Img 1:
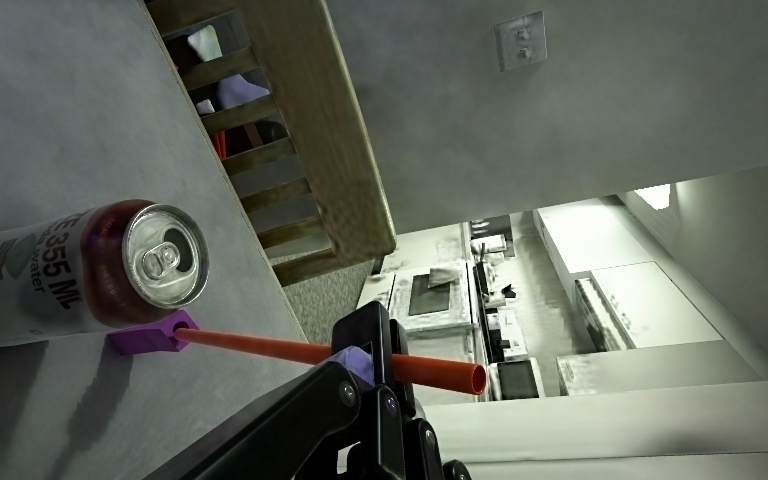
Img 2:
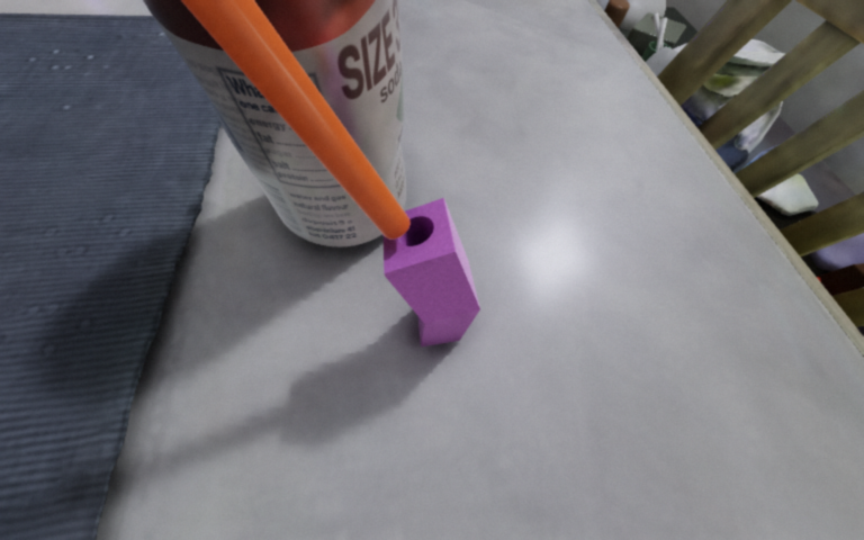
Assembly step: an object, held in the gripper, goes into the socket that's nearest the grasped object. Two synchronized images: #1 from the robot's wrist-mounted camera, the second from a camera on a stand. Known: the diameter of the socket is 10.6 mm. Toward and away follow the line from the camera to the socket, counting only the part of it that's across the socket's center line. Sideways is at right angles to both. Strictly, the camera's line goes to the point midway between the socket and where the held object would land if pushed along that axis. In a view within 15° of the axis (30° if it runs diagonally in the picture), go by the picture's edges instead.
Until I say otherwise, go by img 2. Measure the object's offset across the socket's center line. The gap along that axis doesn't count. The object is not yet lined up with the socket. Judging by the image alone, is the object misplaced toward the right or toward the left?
Toward the left
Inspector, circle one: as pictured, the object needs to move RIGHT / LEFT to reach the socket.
Right
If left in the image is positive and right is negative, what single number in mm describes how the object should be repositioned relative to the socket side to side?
-4 mm
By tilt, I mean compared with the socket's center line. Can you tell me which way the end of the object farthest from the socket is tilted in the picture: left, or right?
Left
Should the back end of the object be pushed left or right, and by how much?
Right, 5°
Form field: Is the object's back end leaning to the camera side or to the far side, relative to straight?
The back end leans 3° to the far side.
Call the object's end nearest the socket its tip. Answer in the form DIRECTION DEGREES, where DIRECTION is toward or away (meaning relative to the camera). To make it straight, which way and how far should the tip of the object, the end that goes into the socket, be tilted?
away 3
